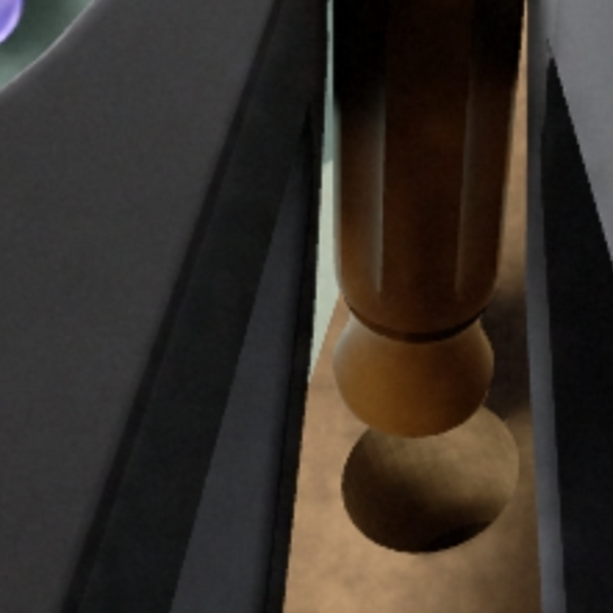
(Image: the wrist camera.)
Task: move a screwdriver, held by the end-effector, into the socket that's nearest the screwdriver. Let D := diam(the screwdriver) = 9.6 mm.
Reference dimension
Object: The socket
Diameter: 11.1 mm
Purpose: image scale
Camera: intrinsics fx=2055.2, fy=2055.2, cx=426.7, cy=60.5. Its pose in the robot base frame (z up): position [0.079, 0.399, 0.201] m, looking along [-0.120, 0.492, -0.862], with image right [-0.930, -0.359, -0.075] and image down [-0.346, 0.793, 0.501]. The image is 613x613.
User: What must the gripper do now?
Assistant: Swing the screwdriver's rear end 14° left and 5° to the far side, pivoting on its leading end. Move the screwdriver 1 mm left and 3 mm to the near side. Then push it straight in.
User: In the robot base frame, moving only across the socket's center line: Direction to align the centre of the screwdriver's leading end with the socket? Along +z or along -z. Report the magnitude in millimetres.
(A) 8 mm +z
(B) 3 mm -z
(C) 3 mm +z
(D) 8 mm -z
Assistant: C
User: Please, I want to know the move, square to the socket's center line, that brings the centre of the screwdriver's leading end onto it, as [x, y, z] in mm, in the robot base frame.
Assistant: [-0.3, 0.8, 3.0]
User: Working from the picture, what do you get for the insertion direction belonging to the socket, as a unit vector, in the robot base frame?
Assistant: [-0.53, 0.81, -0.27]
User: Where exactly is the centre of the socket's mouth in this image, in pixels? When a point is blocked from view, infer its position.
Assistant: (429, 473)
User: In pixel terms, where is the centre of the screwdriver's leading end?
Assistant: (412, 376)
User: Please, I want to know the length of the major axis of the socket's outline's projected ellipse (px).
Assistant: 182 px
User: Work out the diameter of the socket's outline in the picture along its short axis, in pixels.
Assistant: 150 px
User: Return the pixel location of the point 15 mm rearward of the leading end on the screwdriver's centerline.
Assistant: (419, 214)
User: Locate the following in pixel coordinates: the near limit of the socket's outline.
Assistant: (457, 546)
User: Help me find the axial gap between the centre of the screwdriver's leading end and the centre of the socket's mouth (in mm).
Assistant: 6 mm
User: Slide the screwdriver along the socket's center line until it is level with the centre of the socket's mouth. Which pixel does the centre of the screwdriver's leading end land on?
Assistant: (433, 430)
